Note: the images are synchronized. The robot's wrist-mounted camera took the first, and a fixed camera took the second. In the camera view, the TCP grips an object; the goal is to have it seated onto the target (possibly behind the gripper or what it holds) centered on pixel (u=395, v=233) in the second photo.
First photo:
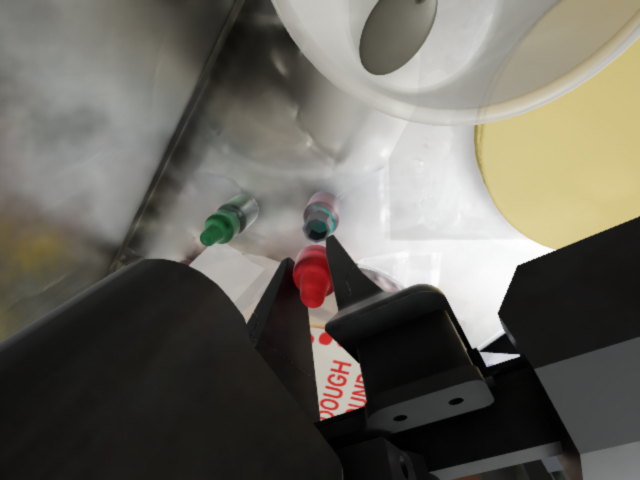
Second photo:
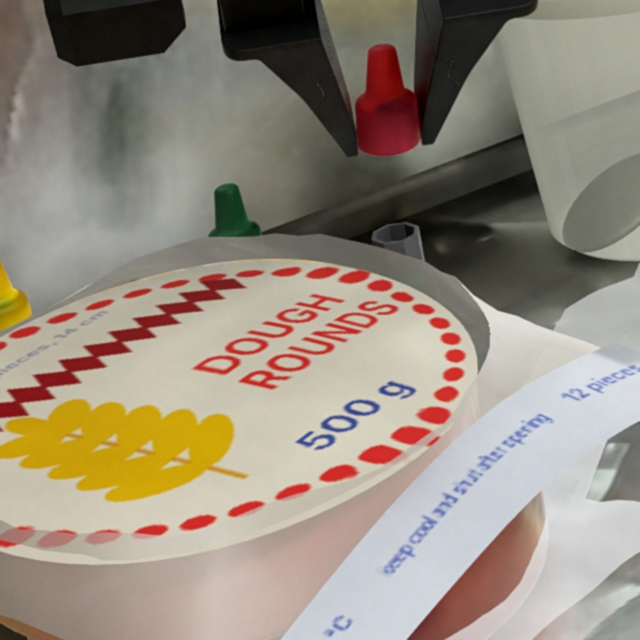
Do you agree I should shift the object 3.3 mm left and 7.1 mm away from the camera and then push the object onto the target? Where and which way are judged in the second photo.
Not yet. Tilt the object's tail end 3° left, pivoting on its leading end. Then make that move, and guide it straight on.
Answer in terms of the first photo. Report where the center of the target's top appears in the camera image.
(316, 229)
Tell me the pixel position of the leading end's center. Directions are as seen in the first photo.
(317, 263)
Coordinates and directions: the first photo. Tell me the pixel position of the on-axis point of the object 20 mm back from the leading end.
(313, 283)
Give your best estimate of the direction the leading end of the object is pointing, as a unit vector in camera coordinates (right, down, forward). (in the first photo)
[0.10, -0.36, 0.93]
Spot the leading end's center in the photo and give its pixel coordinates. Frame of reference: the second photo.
(389, 144)
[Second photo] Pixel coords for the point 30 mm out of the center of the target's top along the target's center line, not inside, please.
(380, 152)
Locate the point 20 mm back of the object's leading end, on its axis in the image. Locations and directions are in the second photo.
(382, 87)
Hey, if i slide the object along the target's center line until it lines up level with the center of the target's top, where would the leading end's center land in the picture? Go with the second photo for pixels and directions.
(406, 239)
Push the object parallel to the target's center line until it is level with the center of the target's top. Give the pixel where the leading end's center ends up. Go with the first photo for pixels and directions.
(326, 237)
